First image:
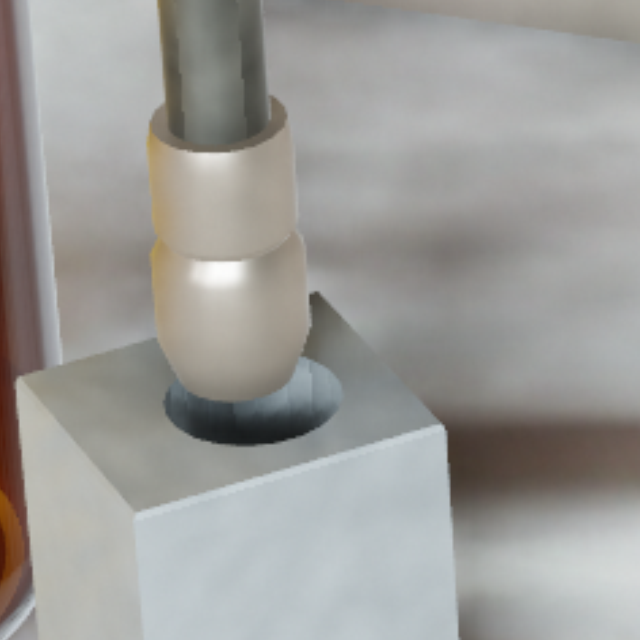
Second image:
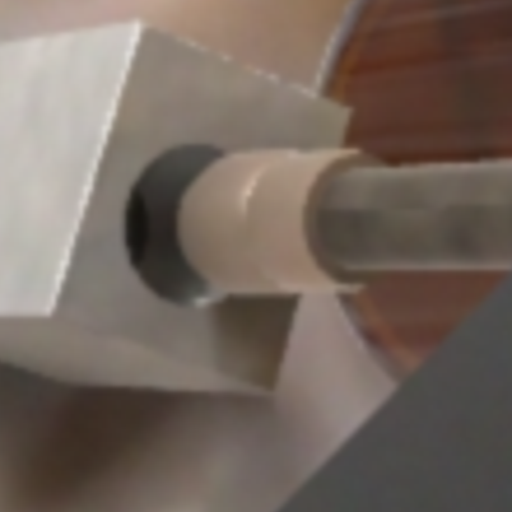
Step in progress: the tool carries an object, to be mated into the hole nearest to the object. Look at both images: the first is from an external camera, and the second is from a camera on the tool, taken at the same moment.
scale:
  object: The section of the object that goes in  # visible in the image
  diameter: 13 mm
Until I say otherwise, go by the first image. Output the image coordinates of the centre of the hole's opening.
(253, 398)
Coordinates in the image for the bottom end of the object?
(237, 382)
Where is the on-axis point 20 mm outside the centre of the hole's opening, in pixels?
(237, 195)
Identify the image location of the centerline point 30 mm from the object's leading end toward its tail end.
(214, 74)
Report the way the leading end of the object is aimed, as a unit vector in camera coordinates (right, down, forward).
[0.08, 0.87, 0.49]
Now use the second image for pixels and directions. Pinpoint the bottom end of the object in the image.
(216, 224)
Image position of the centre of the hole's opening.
(194, 224)
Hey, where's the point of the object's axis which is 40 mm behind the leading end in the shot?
(448, 216)
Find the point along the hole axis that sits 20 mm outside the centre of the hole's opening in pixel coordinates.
(302, 219)
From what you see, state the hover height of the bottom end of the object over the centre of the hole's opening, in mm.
0.9 mm
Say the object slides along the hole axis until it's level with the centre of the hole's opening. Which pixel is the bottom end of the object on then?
(212, 224)
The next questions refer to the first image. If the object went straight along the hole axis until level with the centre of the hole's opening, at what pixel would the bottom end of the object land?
(238, 390)
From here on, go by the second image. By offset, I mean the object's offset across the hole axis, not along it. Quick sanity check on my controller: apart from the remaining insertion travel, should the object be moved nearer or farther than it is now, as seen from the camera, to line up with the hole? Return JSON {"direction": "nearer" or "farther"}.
{"direction": "nearer"}
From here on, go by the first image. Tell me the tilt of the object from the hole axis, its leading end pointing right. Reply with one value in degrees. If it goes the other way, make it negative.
0
